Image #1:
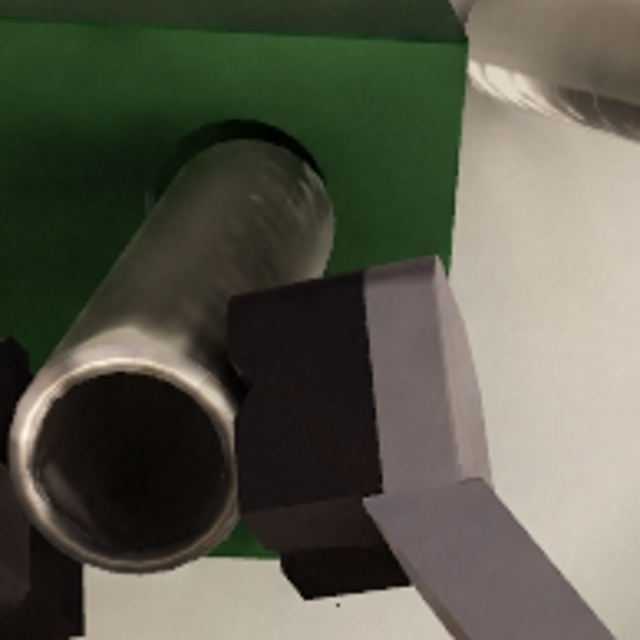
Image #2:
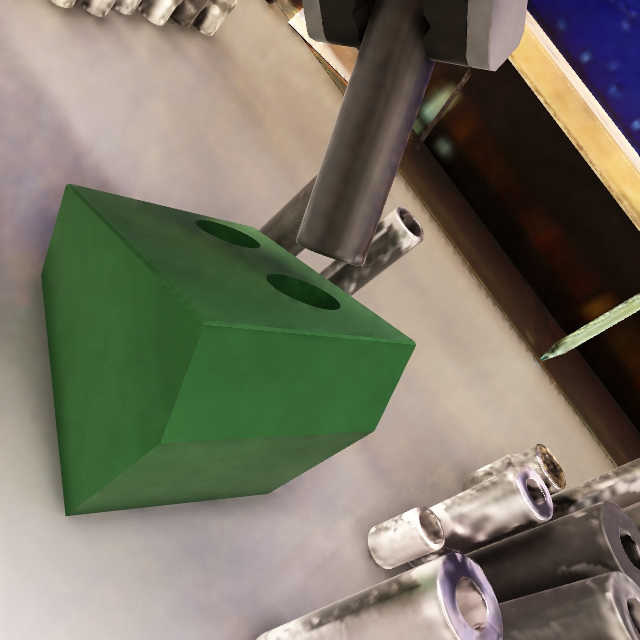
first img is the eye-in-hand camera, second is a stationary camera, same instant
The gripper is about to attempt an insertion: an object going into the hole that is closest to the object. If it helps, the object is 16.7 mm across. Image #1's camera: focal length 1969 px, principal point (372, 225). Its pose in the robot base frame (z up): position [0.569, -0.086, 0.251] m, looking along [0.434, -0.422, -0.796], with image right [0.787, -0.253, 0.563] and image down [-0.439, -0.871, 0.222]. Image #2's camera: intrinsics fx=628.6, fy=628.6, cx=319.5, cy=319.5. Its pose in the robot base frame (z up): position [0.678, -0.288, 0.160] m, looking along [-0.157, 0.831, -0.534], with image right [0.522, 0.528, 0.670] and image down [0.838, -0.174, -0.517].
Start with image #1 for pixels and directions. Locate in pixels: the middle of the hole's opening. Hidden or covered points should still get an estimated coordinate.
(237, 208)

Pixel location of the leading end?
(249, 221)

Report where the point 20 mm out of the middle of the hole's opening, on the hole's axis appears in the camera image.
(237, 273)

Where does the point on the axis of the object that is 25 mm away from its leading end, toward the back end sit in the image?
(212, 297)

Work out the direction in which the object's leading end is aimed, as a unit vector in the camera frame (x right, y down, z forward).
[0.07, -0.26, 0.96]

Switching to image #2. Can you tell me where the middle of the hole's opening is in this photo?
(303, 291)

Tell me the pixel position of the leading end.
(328, 255)

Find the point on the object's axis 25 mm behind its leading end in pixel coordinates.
(365, 150)

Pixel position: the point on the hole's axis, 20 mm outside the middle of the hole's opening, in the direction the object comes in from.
(336, 212)

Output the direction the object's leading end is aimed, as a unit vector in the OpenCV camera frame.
[-0.32, 0.93, 0.16]

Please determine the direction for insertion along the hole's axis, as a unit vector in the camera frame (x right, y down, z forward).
[-0.38, 0.88, 0.28]

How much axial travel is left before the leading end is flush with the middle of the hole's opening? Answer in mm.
10.2 mm

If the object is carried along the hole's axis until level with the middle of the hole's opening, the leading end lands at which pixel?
(312, 294)

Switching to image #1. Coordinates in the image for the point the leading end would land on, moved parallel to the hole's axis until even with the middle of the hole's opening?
(249, 191)

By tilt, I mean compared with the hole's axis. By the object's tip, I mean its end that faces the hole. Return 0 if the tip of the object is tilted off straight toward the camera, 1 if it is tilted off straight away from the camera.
1

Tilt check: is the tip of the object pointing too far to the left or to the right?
right

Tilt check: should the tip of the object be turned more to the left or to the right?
left

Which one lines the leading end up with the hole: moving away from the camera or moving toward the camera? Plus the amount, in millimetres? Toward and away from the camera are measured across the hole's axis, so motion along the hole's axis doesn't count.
1.9 mm away

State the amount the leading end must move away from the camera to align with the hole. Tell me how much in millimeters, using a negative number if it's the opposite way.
1.9

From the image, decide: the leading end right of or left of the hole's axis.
right

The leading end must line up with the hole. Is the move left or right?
left

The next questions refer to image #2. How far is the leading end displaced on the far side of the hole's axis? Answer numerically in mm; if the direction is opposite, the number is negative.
0.6
